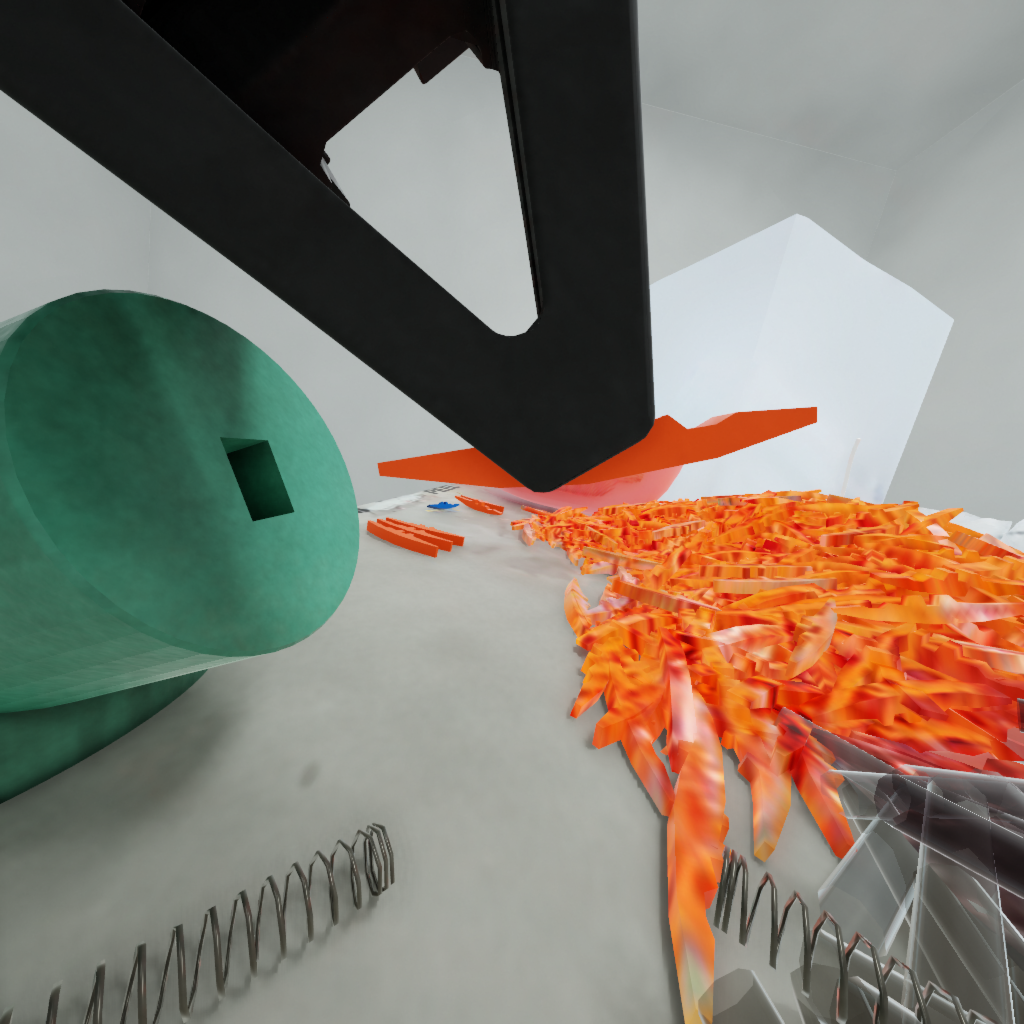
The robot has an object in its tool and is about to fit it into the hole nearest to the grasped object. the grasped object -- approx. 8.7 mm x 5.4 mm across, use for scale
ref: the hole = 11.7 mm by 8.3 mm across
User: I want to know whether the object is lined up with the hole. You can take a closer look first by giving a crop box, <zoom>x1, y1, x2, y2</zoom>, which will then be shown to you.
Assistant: <zoom>70, 240, 550, 720</zoom>
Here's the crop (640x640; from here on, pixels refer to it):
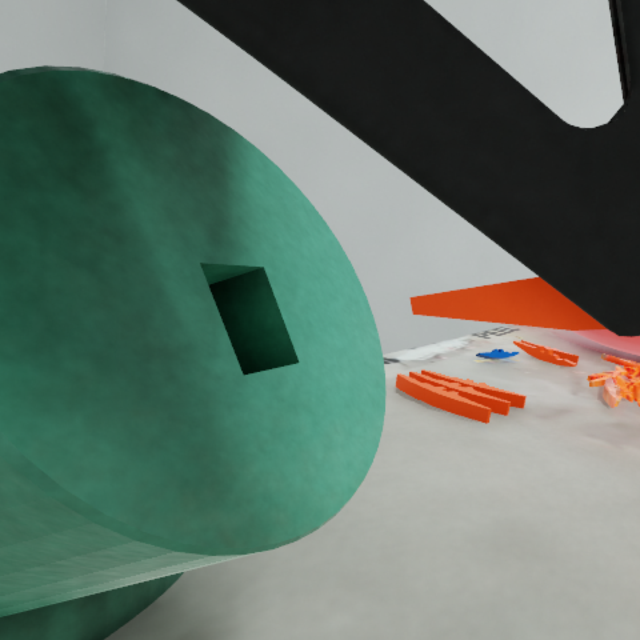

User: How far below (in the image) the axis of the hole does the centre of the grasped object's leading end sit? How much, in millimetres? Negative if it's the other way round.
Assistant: 4

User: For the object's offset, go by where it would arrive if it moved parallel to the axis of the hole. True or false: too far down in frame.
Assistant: True

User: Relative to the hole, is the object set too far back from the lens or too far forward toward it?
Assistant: Too far forward toward the lens, 6 mm.

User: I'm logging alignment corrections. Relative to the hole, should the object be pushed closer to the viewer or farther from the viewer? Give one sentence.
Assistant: It should be pushed farther from the viewer.

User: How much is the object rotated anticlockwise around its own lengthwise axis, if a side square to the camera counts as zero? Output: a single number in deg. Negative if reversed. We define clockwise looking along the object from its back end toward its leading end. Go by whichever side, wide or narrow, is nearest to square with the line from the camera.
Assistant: 0

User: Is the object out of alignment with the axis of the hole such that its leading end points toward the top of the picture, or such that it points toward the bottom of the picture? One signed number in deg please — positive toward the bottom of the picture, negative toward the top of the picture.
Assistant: -8

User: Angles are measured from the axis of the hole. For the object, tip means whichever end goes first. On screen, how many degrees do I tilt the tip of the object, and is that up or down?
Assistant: 8°, down

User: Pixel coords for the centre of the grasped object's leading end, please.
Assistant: (424, 306)

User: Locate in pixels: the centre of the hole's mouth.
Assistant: (254, 317)

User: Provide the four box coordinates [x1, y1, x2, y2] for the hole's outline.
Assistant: [199, 262, 299, 375]

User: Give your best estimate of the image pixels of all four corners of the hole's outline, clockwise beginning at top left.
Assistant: (199, 262), (263, 267), (299, 362), (243, 375)

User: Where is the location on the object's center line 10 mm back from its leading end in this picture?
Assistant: (528, 291)

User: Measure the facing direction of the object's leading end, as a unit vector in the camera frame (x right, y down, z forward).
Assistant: [-0.99, 0.12, 0.10]

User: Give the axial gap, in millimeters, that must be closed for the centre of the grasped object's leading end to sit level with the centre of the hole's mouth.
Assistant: 21 mm

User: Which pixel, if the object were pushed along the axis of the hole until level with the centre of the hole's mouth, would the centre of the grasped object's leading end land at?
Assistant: (229, 365)

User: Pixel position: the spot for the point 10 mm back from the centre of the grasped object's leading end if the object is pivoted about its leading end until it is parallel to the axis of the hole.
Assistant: (524, 275)
